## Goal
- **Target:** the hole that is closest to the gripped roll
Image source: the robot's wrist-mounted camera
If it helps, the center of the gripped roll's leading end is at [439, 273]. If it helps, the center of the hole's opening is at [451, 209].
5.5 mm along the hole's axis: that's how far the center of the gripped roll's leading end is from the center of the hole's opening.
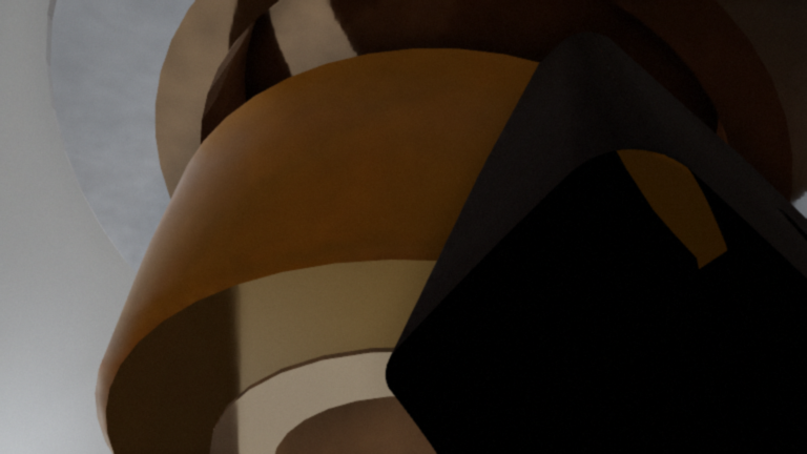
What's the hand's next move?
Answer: Tilt the gripped roll's rear end 7 deg to the left, pivoting on its leading end. Move the gripped roll 2.2 mm toward the viewer. Then slide it straight in.
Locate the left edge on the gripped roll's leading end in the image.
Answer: [175, 237]
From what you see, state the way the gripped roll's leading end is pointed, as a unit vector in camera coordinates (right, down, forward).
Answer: [0.07, -0.69, 0.72]
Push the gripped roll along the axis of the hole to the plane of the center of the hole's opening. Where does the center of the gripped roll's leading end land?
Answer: [449, 228]
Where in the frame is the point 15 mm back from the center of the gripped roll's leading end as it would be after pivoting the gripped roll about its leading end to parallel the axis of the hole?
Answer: [404, 430]
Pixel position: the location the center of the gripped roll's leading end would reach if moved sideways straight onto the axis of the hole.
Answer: [441, 254]
